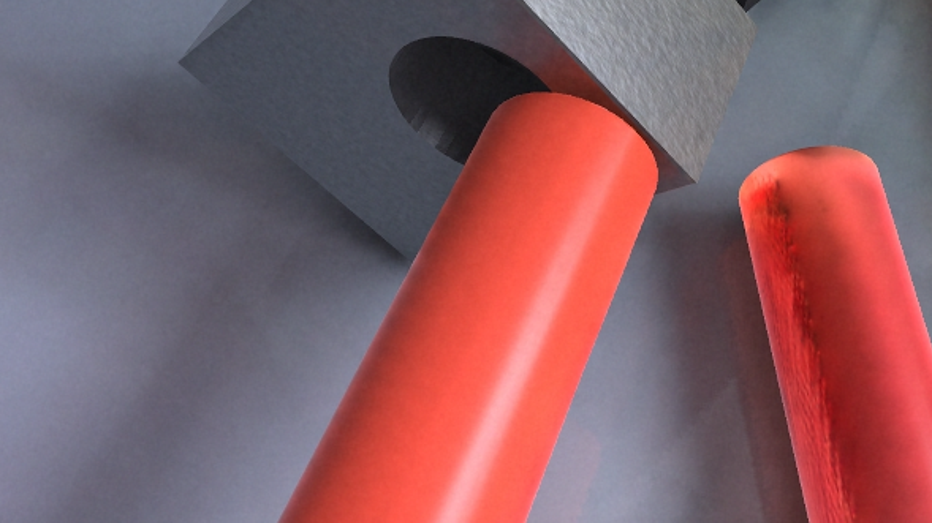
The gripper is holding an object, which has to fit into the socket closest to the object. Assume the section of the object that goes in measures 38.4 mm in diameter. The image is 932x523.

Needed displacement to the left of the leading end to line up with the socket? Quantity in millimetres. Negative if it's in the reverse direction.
22.5
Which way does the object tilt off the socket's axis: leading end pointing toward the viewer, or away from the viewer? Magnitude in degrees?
0°
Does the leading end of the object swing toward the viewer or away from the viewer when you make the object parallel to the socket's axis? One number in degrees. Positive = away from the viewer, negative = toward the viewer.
0
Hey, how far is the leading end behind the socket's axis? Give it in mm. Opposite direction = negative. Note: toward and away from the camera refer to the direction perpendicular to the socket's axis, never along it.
-6.0
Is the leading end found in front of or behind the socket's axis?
in front
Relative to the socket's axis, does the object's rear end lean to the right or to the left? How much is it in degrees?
right, 1°
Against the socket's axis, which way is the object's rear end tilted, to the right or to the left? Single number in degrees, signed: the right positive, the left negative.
1
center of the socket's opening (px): (477, 110)
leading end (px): (572, 154)
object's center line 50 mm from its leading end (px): (480, 347)
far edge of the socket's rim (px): (455, 160)
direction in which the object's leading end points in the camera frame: [0.40, -0.77, 0.50]
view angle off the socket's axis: 54°
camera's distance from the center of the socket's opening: 22.7 cm
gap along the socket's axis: 3.0 mm
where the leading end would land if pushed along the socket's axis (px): (577, 144)
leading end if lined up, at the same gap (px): (471, 120)
